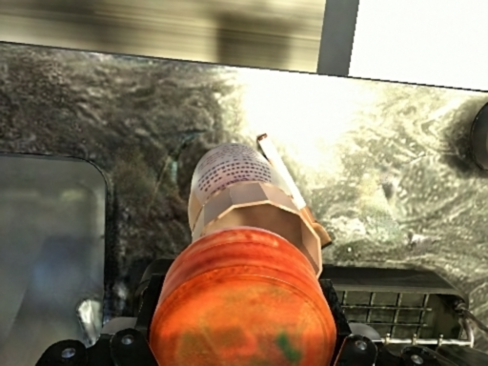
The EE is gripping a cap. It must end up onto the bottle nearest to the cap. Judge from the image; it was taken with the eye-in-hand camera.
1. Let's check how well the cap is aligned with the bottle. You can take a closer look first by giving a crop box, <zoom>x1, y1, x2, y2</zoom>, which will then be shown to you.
<zoom>90, 66, 390, 366</zoom>
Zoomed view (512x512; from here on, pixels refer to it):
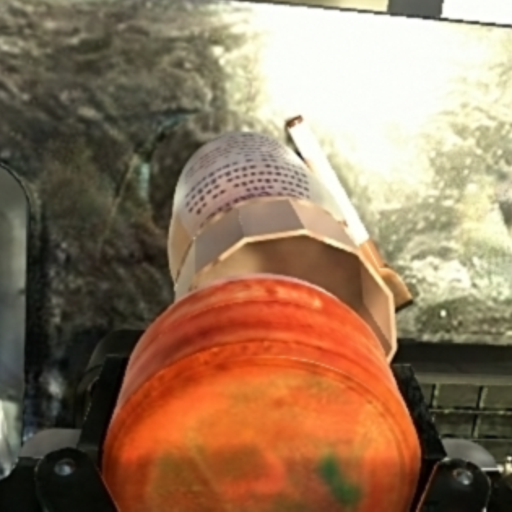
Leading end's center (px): (257, 379)
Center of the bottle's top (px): (287, 337)
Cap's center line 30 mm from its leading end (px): (260, 458)
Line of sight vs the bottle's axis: 27°
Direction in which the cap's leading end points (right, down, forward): [-0.03, -0.37, 0.93]
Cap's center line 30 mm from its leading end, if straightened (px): (268, 443)
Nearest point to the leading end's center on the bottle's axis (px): (290, 349)
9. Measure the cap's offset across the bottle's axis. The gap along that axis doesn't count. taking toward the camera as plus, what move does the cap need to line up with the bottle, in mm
+6 mm
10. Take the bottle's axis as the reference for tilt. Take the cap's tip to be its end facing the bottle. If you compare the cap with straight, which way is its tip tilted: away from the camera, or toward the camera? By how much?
Toward the camera, 7 degrees
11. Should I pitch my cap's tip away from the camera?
Yes.
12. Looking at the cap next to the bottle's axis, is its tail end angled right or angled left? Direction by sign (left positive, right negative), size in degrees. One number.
5
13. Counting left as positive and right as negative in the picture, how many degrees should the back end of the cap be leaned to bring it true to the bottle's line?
-5°
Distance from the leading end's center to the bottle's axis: 13 mm
